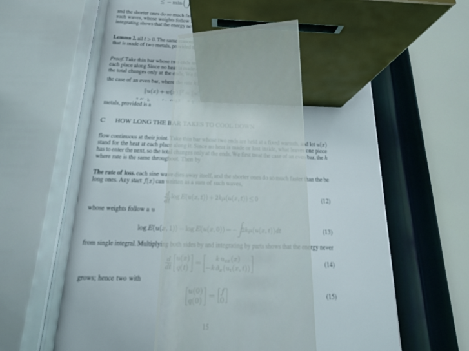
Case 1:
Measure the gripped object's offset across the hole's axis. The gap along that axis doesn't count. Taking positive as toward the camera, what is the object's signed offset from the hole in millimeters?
+4 mm

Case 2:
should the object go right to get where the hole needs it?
yes

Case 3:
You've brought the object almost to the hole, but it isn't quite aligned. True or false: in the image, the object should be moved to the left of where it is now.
False

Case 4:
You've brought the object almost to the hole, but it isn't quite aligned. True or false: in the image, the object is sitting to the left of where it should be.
True

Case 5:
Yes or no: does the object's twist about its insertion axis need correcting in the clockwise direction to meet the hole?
Yes

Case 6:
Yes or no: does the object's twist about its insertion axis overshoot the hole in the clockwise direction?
No
